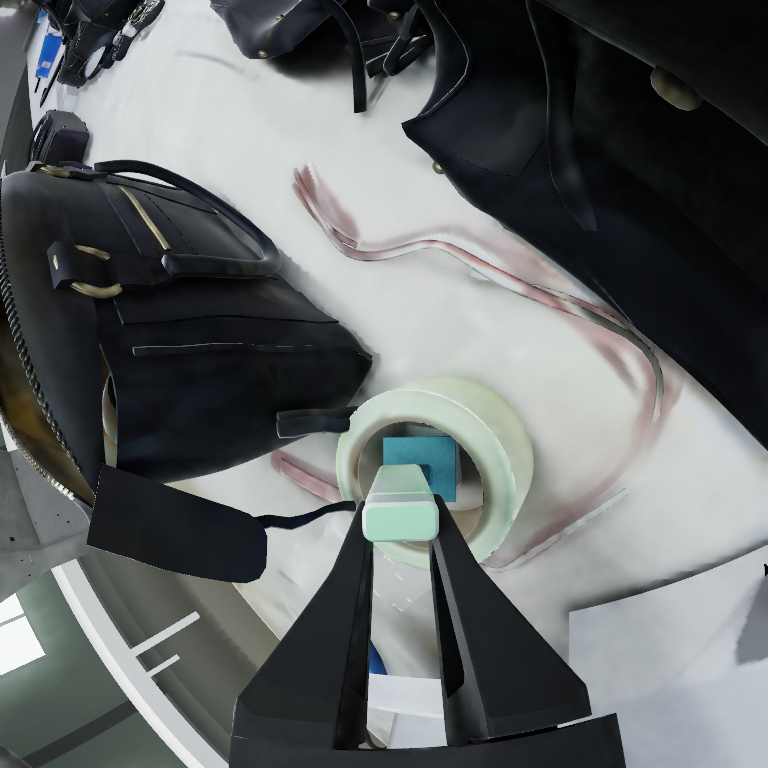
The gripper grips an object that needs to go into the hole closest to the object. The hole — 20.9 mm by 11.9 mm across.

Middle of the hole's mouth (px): [413, 475]
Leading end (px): [399, 476]
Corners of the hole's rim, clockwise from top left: [393, 464], [433, 464], [433, 486], [393, 487]
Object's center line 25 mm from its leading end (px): [400, 484]
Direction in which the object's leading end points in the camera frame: [0.04, 0.09, 0.99]
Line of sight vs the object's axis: 8 degrees

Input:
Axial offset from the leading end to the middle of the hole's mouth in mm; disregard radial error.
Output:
Unclear from nearly end-on: probably 7 to 29 mm. A look from the side would help.
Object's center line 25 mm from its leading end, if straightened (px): [399, 480]
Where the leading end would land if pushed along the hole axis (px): [400, 473]

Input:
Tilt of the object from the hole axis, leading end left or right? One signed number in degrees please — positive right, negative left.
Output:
-1

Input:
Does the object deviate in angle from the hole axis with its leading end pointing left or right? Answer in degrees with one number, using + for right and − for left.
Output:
-1

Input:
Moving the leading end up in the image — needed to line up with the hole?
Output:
No

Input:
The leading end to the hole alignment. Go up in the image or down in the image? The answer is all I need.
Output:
Down

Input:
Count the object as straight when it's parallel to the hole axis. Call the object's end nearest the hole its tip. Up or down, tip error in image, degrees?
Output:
Up 4°

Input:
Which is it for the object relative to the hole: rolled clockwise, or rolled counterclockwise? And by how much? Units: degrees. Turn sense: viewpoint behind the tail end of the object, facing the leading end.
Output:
1 degree counterclockwise

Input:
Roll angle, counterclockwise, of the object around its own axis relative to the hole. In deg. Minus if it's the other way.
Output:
1
